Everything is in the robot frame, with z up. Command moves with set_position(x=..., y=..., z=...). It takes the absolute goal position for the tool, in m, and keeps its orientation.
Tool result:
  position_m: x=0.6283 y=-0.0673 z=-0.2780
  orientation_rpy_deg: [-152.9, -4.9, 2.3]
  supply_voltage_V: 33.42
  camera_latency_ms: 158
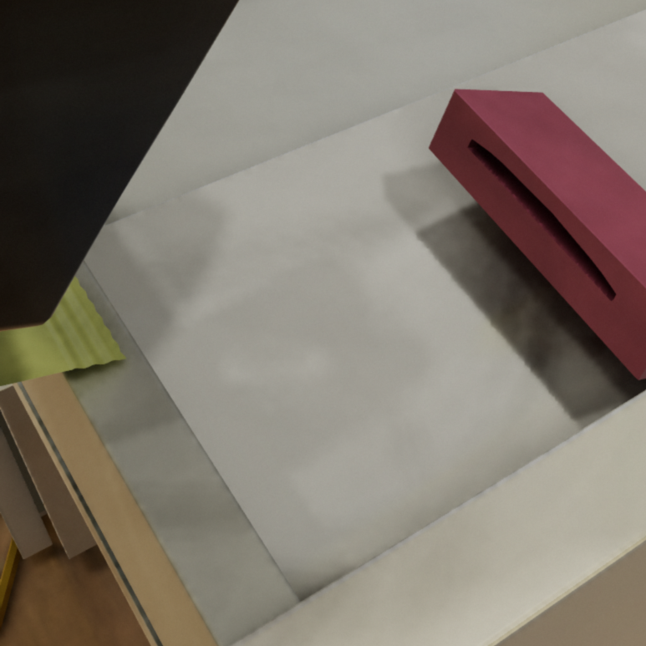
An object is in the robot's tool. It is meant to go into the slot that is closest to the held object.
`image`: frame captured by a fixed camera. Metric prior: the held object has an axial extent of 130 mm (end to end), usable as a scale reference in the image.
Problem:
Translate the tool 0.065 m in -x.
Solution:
set_position(x=0.5633, y=-0.0673, z=-0.2780)
